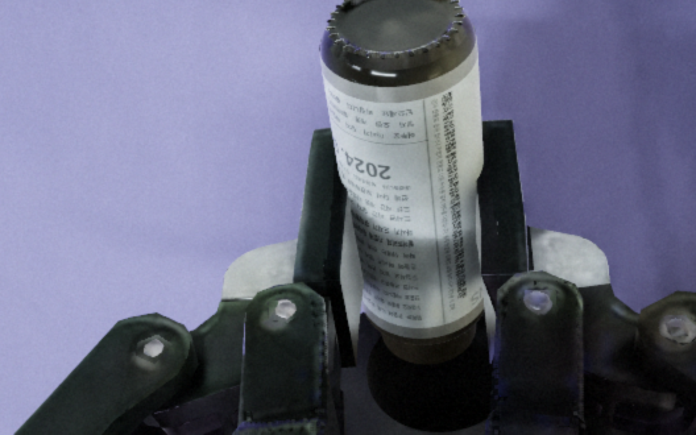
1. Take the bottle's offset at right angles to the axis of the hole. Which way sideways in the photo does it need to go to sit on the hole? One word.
right
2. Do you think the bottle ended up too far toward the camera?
No
